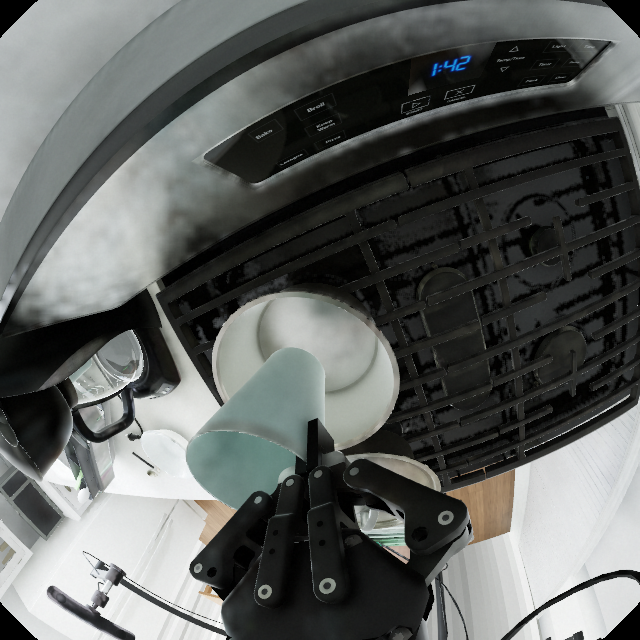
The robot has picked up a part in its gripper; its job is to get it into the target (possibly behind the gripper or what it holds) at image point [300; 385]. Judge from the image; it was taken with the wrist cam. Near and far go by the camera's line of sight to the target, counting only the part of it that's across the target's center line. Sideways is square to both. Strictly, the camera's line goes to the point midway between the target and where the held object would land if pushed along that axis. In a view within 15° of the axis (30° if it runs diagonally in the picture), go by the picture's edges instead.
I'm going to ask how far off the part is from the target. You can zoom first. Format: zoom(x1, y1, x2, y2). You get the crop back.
zoom(100, 160, 460, 520)
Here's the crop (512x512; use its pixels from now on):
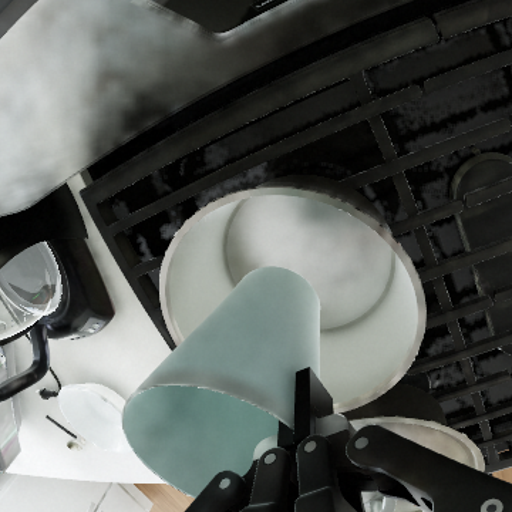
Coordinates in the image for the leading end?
[278, 302]
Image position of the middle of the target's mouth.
[285, 321]
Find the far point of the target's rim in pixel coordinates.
[252, 402]
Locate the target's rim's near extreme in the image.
[332, 205]
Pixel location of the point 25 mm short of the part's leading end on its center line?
[269, 323]
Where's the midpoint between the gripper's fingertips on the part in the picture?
[307, 390]
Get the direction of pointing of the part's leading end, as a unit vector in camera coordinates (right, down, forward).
[0.14, -0.37, 0.92]
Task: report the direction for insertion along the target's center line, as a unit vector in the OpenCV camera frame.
[0.15, -0.35, 0.92]
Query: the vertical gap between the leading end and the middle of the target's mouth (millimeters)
3.3
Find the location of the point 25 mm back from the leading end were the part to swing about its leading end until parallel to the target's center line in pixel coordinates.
[269, 323]
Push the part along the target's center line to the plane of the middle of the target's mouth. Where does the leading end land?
[279, 299]
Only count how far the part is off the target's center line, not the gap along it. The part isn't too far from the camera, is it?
No, it isn't.
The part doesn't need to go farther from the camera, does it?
Yes, it does.
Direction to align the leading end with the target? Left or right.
right
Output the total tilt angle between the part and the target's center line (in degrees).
1
